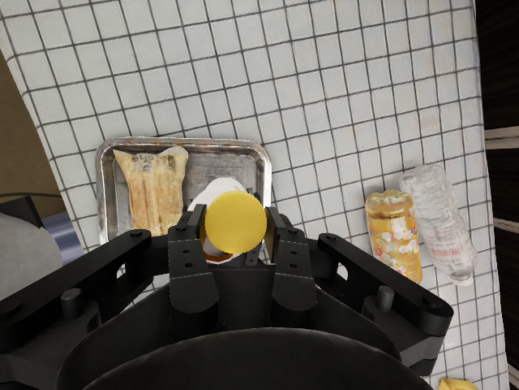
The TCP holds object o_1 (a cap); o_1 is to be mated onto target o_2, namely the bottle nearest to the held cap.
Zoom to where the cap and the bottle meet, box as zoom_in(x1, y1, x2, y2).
zoom_in(120, 130, 310, 320)
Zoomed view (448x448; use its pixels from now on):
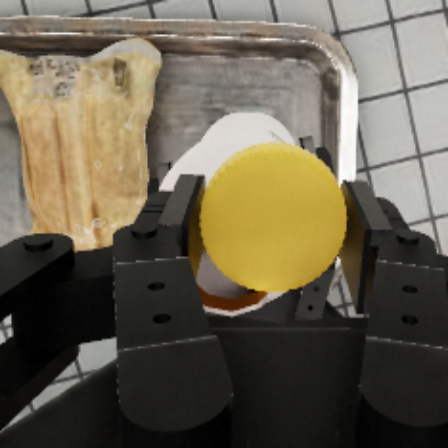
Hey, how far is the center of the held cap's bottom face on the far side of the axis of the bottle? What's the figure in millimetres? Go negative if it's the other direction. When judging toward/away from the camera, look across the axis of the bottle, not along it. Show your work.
Leading end at (273, 211), bottle at (230, 262)
Gap along the axis ≈ 8.6 mm
Pushed straight on, it lands at (273, 204)
Its miss has a component of 60.6 px towards the camera
Scale that way ≈ 3.24 px/mm
Offset = 60.6 / 3.24 = 18.7 mm
So: -18.7
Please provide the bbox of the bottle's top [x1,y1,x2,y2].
[172, 207, 287, 315]
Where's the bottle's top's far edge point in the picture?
(226, 316)
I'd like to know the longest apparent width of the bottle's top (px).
115 px
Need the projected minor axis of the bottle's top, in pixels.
107 px
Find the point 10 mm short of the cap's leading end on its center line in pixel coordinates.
(274, 220)
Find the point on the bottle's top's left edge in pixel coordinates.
(172, 259)
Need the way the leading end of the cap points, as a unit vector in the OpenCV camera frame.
[-0.12, -0.14, 0.98]
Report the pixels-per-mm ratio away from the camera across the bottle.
3.2
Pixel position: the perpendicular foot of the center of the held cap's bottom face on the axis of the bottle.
(228, 272)
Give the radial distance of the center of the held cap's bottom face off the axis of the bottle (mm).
21.8 mm
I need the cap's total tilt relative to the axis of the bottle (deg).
0°
